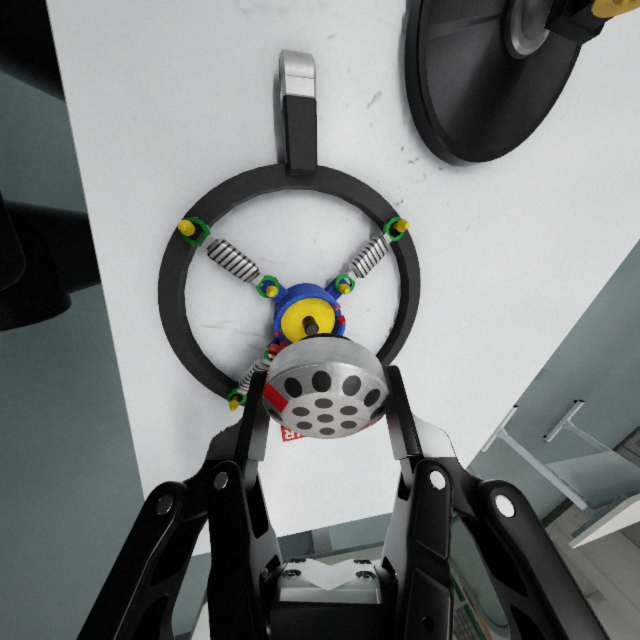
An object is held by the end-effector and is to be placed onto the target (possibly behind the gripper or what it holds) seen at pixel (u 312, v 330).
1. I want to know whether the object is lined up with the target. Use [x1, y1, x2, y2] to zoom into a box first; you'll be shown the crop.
[280, 290, 430, 440]
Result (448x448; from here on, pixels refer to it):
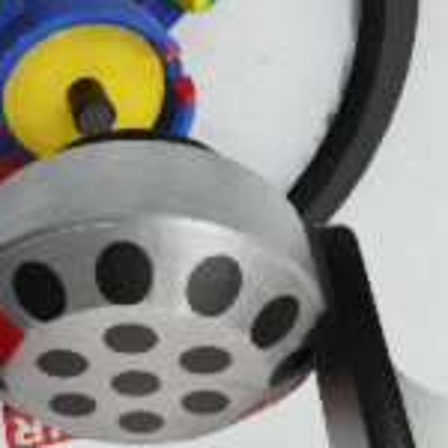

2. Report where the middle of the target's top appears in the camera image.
x=95, y=119

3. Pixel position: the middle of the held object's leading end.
x=135, y=215

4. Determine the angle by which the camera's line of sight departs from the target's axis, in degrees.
29°

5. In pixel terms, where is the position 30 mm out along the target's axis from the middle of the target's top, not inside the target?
x=120, y=179

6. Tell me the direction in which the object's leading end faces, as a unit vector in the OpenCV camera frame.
[0.02, -0.58, 0.81]

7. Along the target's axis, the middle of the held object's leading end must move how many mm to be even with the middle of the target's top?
43.8 mm

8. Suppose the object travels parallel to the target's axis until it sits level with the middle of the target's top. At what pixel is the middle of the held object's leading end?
x=95, y=119

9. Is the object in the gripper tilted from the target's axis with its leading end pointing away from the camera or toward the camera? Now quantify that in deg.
toward, 6°

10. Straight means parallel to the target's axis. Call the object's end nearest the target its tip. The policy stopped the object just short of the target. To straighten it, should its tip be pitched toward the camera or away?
Its tip should be pitched away from the camera.

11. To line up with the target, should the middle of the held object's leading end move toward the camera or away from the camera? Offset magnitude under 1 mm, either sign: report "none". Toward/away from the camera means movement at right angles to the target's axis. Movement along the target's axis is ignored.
none

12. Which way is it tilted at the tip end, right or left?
right

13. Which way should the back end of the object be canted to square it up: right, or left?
It should be canted right.
